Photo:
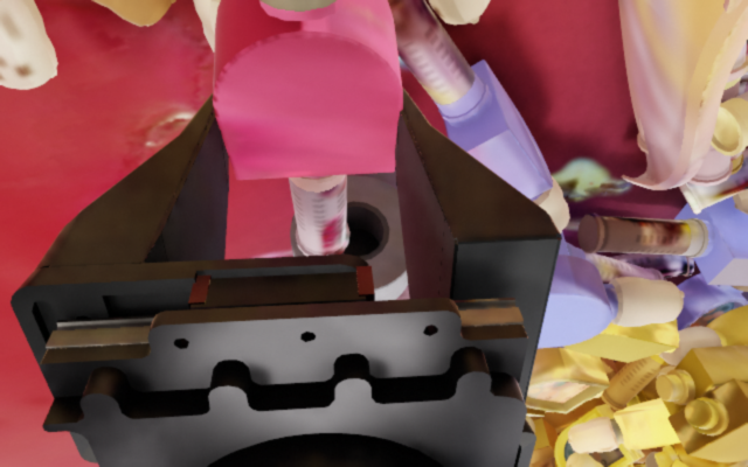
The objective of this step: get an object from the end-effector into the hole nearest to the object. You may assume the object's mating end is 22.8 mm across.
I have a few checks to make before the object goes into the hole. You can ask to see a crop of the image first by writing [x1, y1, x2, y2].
[220, 80, 450, 310]
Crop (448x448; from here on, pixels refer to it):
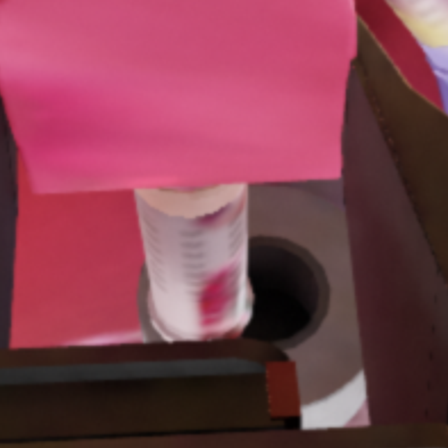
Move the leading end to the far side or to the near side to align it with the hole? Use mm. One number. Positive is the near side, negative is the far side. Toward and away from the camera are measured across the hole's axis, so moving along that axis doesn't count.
-3.2
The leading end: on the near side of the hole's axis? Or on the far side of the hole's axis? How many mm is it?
Near side, 3.2 mm
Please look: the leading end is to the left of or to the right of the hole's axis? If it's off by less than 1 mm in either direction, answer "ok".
Left
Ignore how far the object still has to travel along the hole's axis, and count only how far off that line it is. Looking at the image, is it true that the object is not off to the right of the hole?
Yes
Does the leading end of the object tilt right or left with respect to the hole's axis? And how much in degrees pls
Right, 0.4°
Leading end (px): (201, 304)
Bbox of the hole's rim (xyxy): [211, 245, 318, 342]
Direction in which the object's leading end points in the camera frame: [-0.04, 0.43, 0.90]
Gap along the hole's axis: 1.2 mm
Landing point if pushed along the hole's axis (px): (201, 307)
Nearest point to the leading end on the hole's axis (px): (265, 290)
